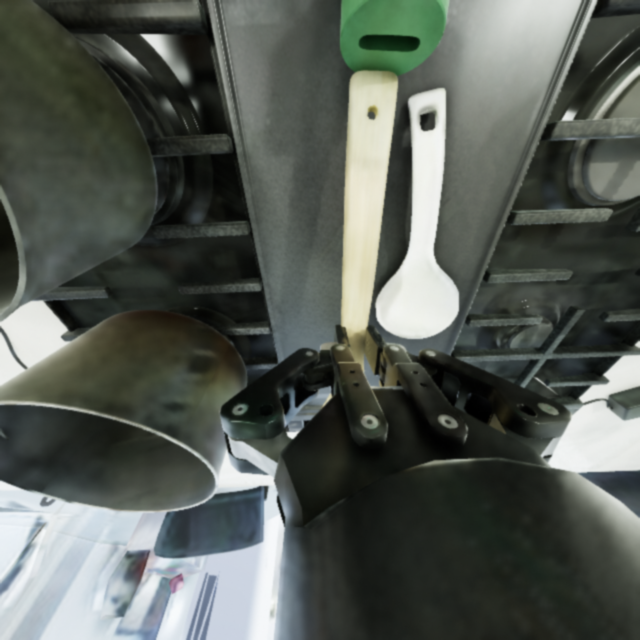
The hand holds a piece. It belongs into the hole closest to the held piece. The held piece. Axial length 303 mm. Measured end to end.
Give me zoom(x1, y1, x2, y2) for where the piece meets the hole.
zoom(220, 0, 500, 280)
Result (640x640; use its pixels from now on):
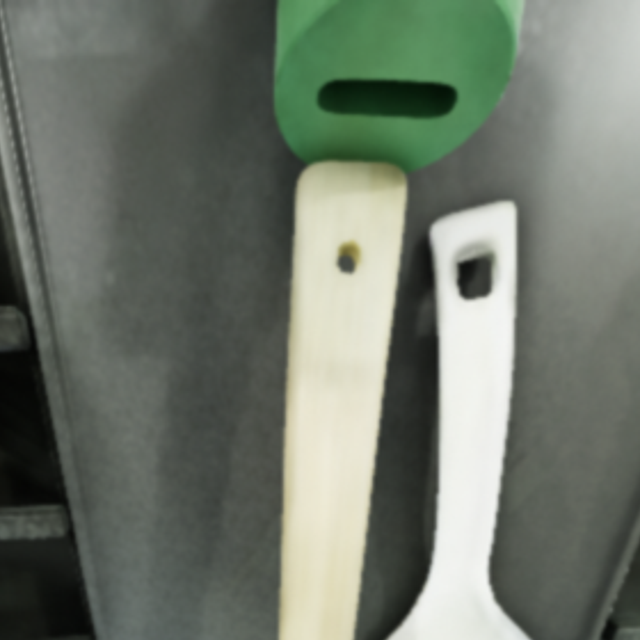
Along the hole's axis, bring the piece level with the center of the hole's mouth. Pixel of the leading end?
[353, 160]
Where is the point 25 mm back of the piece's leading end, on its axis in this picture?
[343, 299]
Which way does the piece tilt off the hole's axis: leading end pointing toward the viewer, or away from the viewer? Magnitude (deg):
1.3° away
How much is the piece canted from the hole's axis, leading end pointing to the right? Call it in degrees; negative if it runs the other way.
-1.1
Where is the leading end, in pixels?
[353, 170]
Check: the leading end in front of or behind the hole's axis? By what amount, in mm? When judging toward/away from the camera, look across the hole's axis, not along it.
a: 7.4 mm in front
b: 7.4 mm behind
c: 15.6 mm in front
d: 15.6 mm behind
d
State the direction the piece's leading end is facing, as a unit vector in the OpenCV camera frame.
[0.01, -0.95, -0.31]
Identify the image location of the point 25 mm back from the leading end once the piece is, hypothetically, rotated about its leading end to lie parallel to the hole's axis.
[342, 300]
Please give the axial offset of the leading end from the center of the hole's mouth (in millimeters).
1.8
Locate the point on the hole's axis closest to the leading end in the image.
[386, 110]
